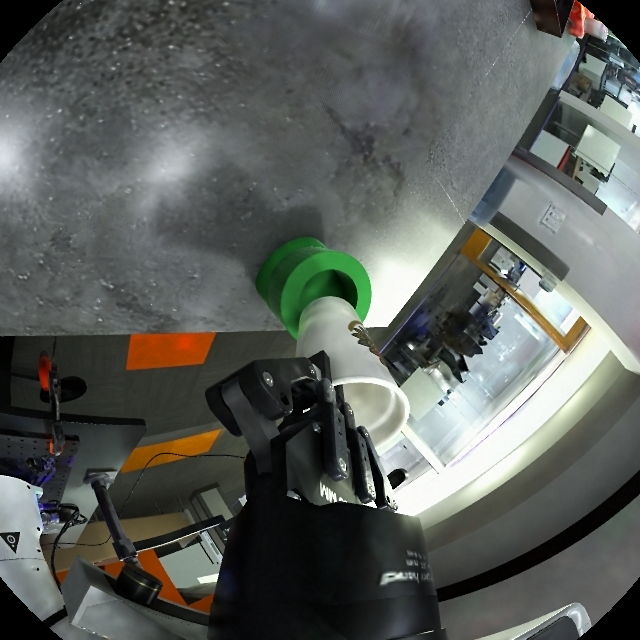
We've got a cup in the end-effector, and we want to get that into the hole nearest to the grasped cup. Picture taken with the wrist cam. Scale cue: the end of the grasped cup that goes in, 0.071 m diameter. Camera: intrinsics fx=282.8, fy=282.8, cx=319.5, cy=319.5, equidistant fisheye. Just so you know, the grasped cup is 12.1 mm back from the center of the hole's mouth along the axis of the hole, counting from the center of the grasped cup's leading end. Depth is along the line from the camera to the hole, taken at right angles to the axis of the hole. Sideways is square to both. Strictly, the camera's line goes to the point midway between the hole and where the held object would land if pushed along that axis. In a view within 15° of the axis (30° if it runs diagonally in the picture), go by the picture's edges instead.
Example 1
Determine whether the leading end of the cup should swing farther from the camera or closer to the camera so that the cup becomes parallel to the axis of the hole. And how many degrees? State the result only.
9 deg closer
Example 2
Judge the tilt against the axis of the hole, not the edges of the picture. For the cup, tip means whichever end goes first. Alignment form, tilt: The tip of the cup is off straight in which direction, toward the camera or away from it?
The tip is off straight by 9° away from the camera.
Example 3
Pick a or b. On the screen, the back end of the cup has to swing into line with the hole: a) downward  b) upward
b
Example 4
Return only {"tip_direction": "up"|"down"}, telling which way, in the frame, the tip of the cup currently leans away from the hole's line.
{"tip_direction": "up"}
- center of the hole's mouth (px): (329, 301)
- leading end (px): (328, 321)
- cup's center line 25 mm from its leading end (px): (330, 333)
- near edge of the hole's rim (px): (305, 284)
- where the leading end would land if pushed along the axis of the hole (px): (323, 318)
